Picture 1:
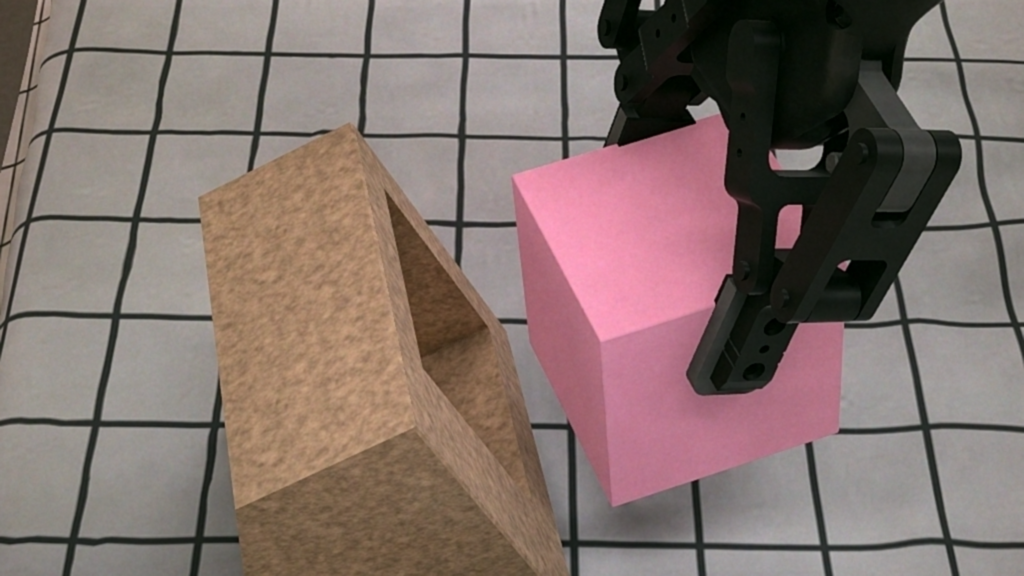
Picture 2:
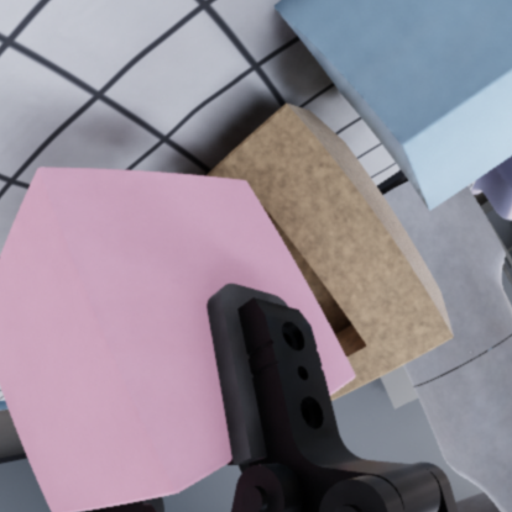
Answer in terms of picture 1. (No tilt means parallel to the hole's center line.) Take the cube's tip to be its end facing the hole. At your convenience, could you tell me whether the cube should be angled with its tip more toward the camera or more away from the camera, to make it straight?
Away
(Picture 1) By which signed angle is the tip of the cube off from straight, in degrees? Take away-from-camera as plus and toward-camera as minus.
-21.1°
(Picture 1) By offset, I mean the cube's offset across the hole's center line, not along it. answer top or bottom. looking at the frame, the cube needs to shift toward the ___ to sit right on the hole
top
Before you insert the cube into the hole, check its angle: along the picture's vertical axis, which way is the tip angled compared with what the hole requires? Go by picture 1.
Up
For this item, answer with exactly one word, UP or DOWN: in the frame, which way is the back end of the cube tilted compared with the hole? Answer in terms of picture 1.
DOWN
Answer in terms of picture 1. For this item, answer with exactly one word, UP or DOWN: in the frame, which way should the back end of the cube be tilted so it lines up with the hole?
UP
